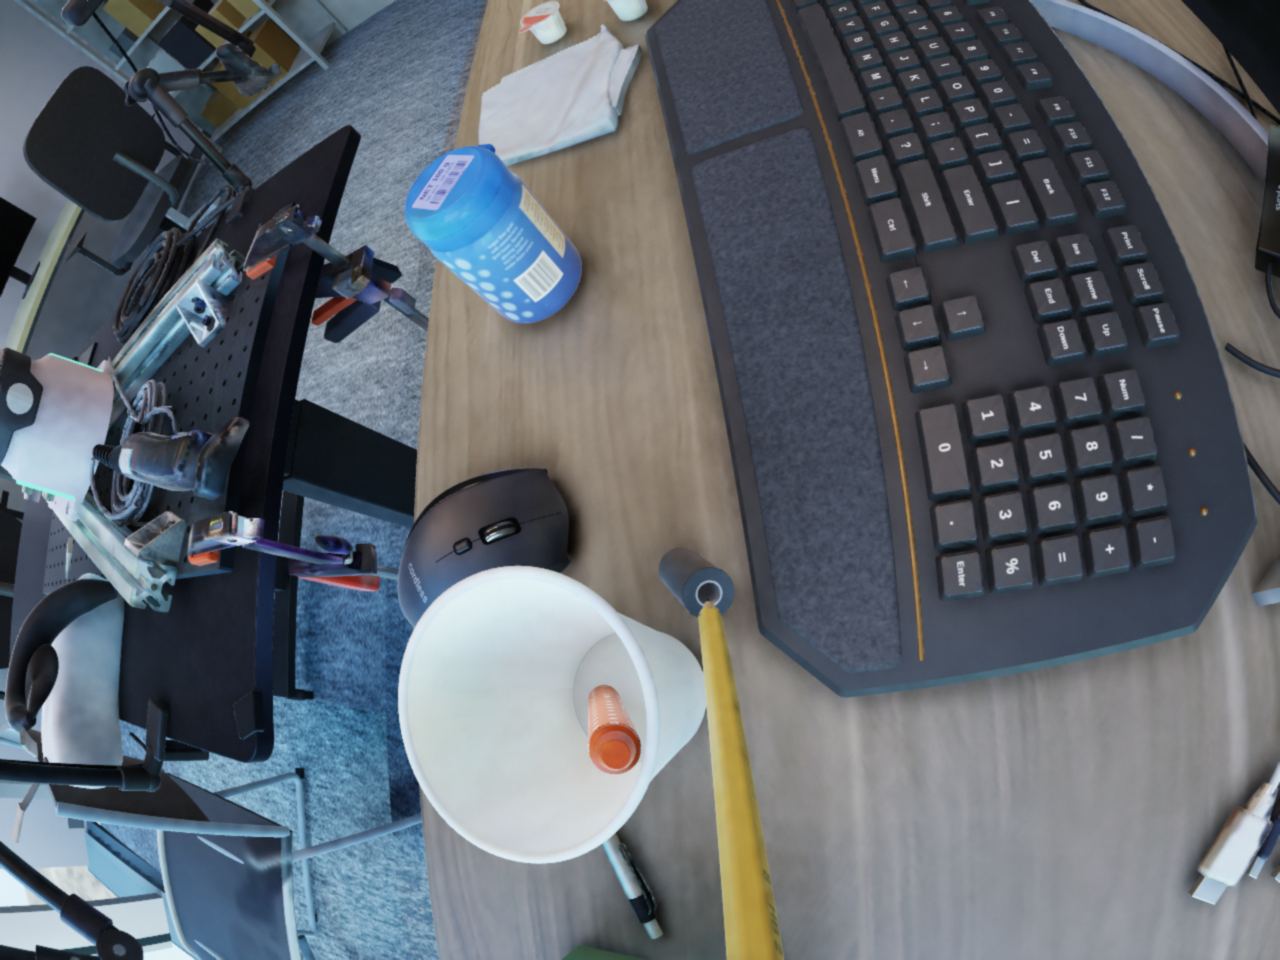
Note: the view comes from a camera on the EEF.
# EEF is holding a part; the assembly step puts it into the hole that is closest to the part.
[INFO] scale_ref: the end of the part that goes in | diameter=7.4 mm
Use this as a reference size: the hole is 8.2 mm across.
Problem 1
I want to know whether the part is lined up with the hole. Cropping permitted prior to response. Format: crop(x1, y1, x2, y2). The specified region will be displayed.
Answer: crop(660, 550, 760, 650)
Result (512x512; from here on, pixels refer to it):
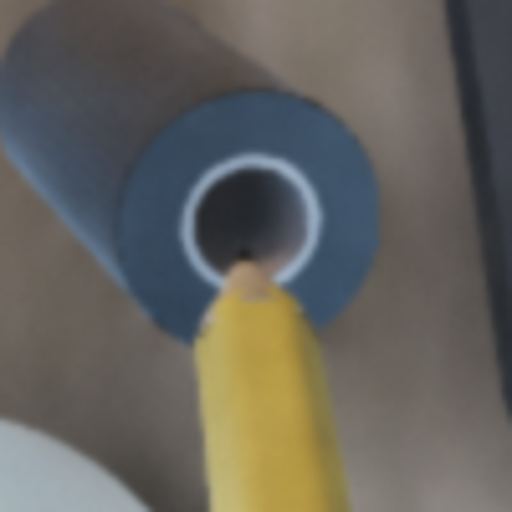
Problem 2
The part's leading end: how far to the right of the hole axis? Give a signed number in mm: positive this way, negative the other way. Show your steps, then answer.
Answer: Leading end at (243, 253), hole at (251, 224)
Gap along the axis ≈ 7.9 mm
Pushed straight in, it lands at (215, 228)
Its miss has a component of 35.9 px to the left
Scale that way ≈ 14.23 px/mm
Offset = 35.9 / 14.23 = 2.5 mm
Answer: -2.5
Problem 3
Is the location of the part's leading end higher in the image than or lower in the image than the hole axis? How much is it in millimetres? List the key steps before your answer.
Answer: Leading end at (243, 253), hole at (251, 224)
Gap along the axis ≈ 7.9 mm
Pushed straight in, it lands at (215, 228)
Its miss has a component of 2.1 px toward the bottom of the picture
Scale that way ≈ 14.24 px/mm
Offset = 2.1 / 14.24 = 0.1 mm
Answer: 0.1 mm lower
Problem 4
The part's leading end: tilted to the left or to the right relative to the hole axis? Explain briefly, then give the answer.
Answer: Leading end at (243, 253)
30 mm back along its center line: (270, 436)
If it were straight, that would be at (370, 369)
The difference has a component of 95.2 px to the left
At about 17.05 px/mm, that's 95.2 / 17.05 = 5.6 mm
Its rear end leans asin(5.6 / 30) = 11° that way, so its leading end points to the right
Answer: right
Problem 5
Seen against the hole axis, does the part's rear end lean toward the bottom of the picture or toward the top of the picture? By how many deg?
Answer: 7° down
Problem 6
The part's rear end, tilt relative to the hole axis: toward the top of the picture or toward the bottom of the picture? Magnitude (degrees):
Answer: 7° down
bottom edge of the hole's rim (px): (250, 283)
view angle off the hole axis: 19°
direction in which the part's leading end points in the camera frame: [0.05, -0.16, 0.99]
